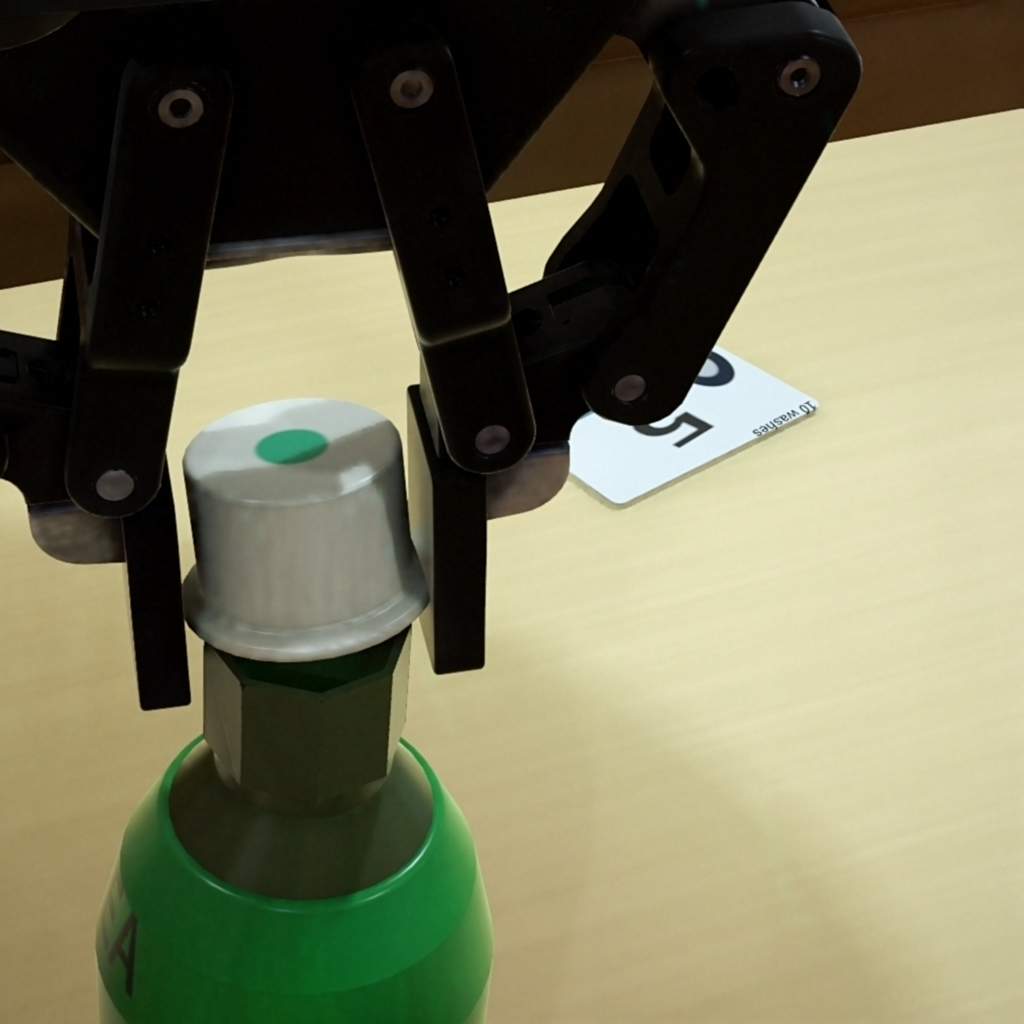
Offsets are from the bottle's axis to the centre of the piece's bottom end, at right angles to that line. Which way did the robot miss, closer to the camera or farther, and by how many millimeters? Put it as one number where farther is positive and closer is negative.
+2 mm
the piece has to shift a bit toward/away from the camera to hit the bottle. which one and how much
toward, 2 mm
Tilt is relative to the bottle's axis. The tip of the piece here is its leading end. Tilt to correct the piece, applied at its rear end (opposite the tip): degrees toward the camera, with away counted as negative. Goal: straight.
9°
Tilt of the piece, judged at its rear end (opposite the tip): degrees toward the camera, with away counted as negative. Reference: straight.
-9°
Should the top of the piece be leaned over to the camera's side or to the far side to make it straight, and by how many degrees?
To the camera's side, 9 degrees.
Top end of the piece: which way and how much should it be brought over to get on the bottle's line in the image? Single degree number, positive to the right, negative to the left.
8°
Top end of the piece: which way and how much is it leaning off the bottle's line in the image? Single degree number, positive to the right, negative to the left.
-8°
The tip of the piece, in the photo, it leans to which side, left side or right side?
right
